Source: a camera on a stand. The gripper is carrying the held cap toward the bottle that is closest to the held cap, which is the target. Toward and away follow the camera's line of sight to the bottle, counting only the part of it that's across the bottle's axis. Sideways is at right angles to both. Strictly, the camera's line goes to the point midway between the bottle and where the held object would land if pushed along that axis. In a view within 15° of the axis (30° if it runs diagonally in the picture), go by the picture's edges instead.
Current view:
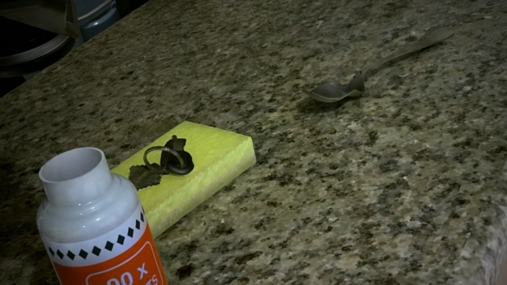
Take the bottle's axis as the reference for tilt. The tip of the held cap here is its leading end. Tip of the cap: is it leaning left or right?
Right.

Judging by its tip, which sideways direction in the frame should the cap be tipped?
Left

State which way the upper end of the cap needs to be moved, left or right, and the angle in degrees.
Right, 2 degrees

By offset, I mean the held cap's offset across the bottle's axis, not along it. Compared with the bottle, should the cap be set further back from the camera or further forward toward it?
Further back

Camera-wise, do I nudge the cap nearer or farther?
farther

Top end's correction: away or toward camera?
away

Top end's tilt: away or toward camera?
toward
